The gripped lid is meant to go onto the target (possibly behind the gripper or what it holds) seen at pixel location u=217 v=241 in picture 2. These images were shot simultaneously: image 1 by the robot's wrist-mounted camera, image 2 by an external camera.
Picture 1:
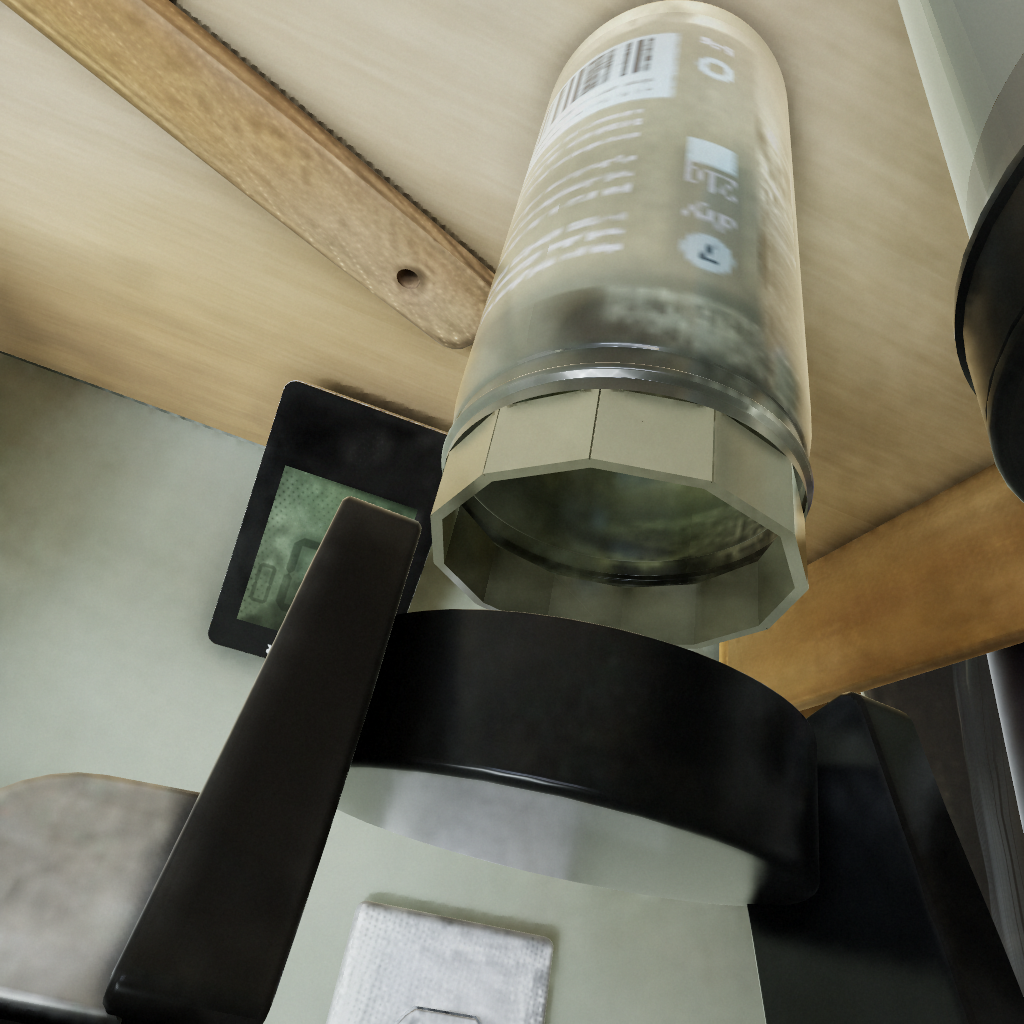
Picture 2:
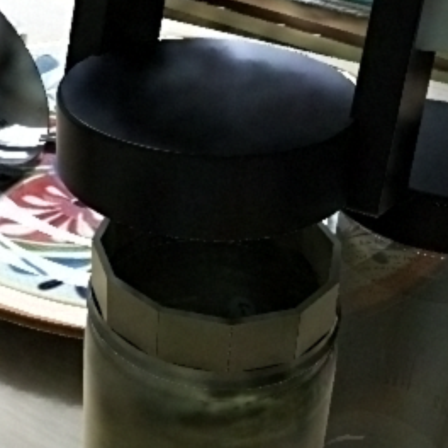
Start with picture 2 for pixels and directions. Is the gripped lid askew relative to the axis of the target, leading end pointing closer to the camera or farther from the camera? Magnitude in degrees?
1° closer
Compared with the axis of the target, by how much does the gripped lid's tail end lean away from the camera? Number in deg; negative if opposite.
1
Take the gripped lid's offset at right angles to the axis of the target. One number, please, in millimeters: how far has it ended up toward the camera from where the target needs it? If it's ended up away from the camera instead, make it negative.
+1.6 mm
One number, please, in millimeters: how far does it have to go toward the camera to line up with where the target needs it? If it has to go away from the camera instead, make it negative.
-1.6 mm
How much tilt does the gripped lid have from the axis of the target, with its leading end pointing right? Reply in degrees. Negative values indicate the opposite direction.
1
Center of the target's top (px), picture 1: [607, 575]
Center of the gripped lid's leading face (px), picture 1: [562, 716]
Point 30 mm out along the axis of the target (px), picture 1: [574, 844]
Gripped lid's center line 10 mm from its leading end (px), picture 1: [546, 812]
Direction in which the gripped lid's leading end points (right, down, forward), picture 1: [0.21, -0.81, 0.55]
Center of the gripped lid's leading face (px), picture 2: [206, 158]
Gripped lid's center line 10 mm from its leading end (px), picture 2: [209, 104]
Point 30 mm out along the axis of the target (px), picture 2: [230, 88]
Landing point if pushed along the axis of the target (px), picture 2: [200, 245]
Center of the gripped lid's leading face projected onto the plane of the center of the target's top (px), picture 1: [582, 577]
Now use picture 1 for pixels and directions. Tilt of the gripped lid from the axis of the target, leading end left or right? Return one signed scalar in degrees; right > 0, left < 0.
1
